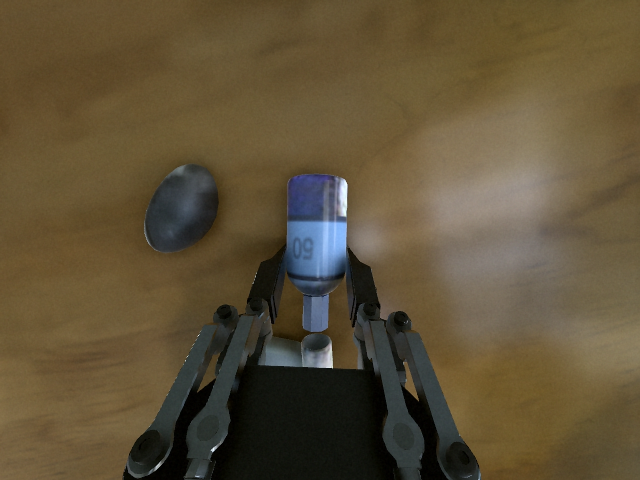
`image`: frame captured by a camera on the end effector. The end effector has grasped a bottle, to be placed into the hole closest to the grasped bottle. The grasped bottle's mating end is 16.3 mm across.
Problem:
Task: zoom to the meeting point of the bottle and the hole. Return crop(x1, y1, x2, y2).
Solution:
crop(200, 210, 400, 410)
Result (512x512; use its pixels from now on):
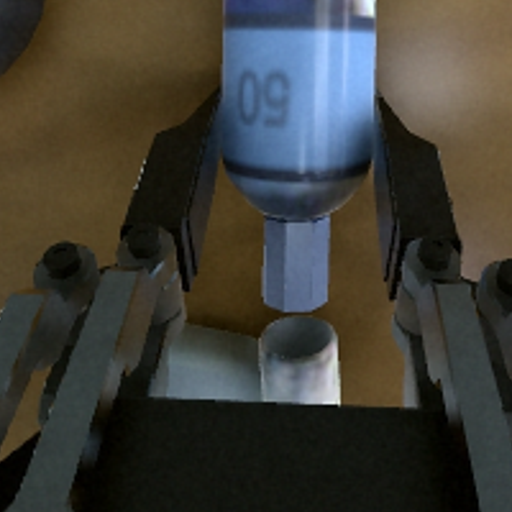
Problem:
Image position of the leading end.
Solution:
[294, 296]
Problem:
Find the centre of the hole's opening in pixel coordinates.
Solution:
[297, 336]
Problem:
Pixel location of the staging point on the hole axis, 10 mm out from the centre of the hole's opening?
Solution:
[295, 304]
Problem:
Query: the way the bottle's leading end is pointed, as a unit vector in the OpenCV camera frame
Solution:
[-0.02, 1.00, 0.06]
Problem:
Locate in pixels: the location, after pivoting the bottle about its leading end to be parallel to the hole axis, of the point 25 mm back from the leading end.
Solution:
[289, 207]
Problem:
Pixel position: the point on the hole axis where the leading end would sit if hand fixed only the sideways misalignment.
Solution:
[294, 277]
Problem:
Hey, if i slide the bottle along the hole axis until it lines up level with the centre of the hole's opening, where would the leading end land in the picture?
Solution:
[298, 358]
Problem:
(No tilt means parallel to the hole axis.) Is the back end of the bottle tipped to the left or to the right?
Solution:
right
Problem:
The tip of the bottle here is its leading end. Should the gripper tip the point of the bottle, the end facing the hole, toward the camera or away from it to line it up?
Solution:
Away from it
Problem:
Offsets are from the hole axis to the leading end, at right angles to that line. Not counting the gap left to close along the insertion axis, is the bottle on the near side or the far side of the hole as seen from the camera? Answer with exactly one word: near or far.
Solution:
near
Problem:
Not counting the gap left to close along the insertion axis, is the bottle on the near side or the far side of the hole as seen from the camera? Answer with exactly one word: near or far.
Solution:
near
